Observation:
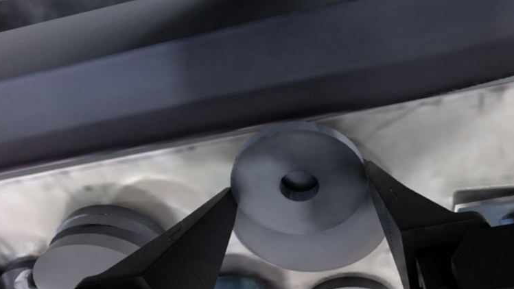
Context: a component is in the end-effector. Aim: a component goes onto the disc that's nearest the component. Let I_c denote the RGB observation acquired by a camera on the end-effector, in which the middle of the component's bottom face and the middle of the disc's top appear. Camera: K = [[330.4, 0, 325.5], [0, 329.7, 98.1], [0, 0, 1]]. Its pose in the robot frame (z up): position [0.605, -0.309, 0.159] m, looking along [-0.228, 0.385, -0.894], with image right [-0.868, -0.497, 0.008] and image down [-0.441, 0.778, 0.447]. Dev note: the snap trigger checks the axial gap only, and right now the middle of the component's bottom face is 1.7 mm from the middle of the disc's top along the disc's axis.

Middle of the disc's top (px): (310, 219)
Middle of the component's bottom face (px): (300, 177)
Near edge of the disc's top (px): (315, 152)
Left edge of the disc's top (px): (228, 214)
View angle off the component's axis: 41°
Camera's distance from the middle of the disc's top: 21.6 cm
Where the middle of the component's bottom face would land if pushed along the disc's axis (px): (300, 175)
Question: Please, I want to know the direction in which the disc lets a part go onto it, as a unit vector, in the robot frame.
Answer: [0.00, 0.00, -1.00]
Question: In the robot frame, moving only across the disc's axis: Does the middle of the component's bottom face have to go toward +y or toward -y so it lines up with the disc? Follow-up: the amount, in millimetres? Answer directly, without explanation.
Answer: +y, 27 mm
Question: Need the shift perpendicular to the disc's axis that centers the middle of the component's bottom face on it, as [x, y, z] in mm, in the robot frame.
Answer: [-21.5, 27.0, 0.0]
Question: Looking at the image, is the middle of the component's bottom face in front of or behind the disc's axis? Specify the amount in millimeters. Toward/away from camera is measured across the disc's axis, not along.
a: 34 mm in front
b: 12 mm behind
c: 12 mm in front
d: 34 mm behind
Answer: a
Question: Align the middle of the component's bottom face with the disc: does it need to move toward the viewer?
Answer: No
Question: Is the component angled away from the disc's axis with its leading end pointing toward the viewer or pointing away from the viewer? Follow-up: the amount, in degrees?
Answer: Toward, 1°
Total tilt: 1°
